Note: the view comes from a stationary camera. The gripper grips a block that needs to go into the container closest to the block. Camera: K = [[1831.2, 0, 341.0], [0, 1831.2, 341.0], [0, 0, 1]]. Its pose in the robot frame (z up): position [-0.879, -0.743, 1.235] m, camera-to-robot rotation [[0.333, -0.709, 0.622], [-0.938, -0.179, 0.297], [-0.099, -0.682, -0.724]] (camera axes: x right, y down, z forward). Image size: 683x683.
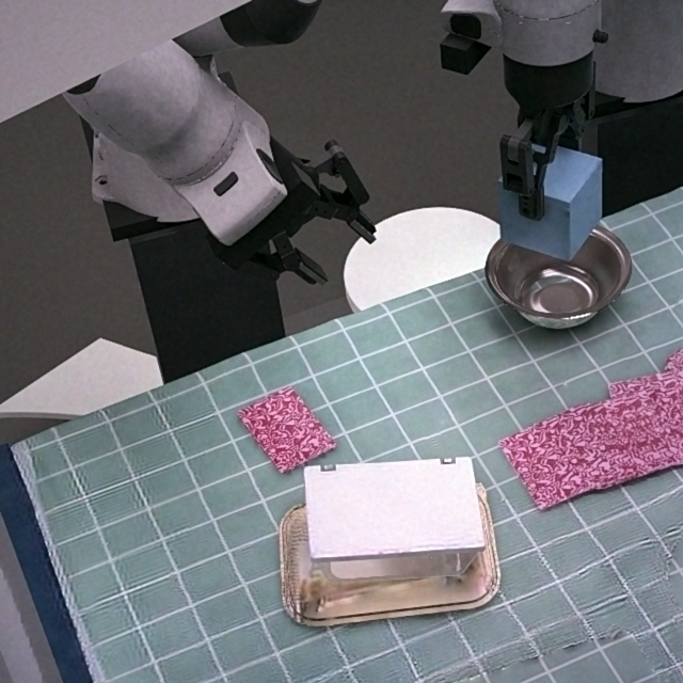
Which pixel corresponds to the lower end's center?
x=551, y=228
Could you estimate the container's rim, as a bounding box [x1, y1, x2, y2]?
[487, 219, 629, 317]
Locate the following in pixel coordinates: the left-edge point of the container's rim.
x=486, y=268
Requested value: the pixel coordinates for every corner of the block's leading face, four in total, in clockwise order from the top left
x=533, y=196, x=602, y=217, x=569, y=262, x=499, y=240
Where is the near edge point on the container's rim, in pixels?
x=559, y=318
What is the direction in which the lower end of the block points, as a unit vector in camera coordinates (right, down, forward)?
[0.08, 0.72, 0.69]
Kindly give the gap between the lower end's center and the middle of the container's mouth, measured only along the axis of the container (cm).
4.77
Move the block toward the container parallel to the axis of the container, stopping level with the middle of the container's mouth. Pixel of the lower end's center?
x=552, y=266
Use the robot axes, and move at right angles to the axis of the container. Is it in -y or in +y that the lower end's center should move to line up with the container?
-y
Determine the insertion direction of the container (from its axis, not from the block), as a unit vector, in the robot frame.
[0.00, 0.00, -1.00]
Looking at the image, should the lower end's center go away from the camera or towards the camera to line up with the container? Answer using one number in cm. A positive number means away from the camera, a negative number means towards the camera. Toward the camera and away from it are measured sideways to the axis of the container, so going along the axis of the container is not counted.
-0.11
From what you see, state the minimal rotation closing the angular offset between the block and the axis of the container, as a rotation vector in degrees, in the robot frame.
[0, -3, 0]
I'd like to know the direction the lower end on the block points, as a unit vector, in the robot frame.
[-0.05, 0.00, -1.00]
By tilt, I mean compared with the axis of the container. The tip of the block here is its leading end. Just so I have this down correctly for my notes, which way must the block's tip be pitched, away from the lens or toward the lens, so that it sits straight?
Away
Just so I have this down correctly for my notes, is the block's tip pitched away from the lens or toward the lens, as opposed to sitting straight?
Toward
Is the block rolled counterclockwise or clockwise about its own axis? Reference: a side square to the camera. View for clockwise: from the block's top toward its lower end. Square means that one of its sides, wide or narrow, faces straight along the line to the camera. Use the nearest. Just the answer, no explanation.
clockwise
